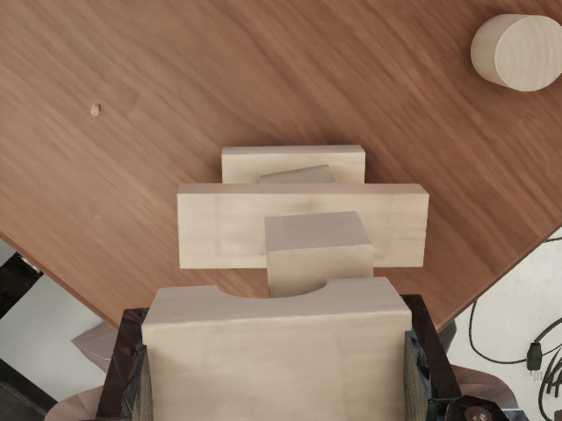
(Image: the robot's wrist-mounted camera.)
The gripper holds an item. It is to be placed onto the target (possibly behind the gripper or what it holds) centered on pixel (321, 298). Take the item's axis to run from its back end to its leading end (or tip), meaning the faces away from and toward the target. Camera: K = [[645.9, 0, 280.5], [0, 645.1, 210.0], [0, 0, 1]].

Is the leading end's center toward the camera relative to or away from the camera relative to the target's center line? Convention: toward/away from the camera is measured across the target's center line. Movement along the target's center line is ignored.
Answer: away
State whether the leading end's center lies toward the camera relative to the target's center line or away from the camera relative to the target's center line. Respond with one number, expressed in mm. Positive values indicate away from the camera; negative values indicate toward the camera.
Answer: 6.0
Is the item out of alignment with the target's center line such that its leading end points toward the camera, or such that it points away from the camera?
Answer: away
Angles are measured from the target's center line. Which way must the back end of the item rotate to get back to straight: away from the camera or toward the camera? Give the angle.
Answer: Away from the camera, 7°
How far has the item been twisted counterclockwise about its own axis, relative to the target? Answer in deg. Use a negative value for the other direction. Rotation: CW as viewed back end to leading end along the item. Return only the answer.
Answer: -1
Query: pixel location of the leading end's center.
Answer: [275, 332]
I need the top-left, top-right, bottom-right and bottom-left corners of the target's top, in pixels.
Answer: [264, 251], [374, 243], [376, 343], [272, 351]
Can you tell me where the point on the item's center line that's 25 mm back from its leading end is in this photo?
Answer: [279, 372]
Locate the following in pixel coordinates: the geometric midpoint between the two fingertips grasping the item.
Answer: [275, 319]
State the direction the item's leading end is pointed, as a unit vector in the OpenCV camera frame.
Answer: [-0.04, -0.19, 0.98]
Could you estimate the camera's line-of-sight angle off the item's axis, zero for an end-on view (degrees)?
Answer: 22°
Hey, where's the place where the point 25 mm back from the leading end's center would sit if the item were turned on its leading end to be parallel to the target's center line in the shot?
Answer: [279, 385]
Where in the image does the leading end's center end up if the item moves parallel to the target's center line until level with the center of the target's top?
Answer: [274, 325]
